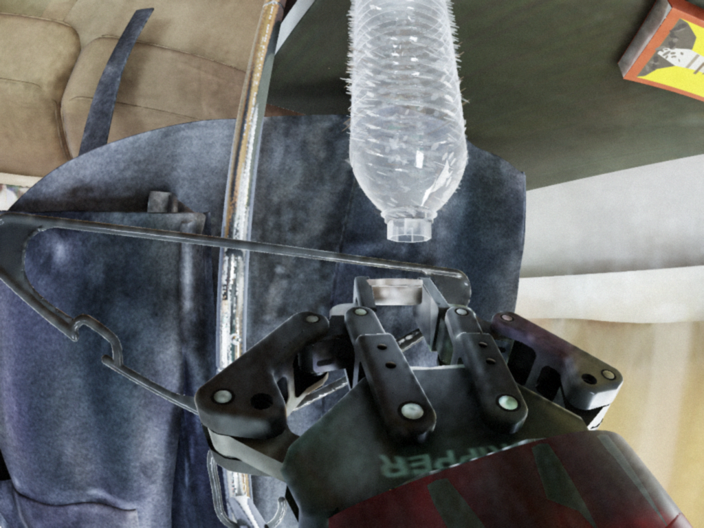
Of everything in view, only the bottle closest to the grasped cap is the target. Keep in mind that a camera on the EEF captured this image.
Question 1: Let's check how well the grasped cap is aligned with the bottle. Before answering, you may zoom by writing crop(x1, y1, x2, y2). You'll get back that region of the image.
crop(330, 190, 460, 320)
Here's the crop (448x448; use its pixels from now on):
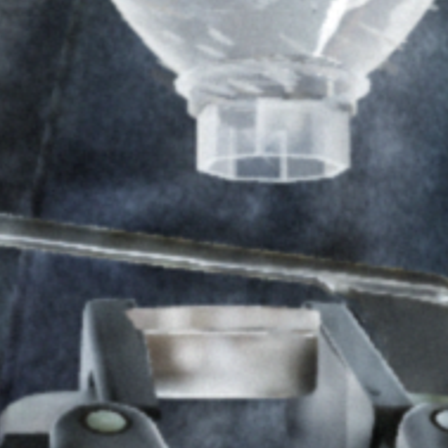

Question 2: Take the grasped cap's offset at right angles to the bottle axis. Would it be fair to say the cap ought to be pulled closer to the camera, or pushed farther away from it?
pushed

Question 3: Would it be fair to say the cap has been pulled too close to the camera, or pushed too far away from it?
pulled
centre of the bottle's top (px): [272, 168]
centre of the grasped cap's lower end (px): [220, 312]
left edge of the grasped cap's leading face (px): [121, 312]
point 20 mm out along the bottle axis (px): [271, 302]
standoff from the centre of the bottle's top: 22 mm
